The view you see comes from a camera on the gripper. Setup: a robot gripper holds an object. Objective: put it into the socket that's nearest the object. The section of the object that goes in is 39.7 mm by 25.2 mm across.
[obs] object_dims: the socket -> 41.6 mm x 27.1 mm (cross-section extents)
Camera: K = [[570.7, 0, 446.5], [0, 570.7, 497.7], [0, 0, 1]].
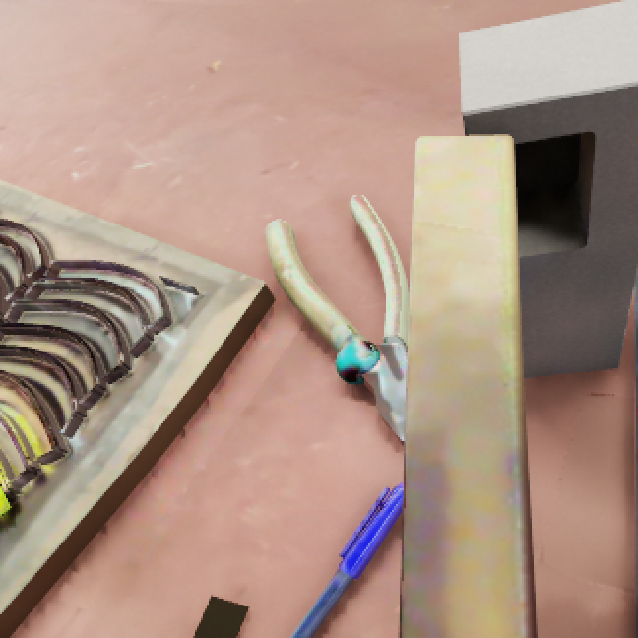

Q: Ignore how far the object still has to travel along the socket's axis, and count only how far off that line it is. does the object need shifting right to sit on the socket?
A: yes

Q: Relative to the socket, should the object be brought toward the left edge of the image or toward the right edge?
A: It should be brought toward the right edge.

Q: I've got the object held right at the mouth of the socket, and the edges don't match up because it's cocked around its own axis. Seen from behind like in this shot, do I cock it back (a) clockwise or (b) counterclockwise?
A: b

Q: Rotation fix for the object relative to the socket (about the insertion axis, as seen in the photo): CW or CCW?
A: CCW

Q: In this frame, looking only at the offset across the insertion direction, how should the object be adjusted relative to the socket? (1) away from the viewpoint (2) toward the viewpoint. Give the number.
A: 1

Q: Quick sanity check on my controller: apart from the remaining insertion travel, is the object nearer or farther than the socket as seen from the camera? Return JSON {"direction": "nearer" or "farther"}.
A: {"direction": "nearer"}
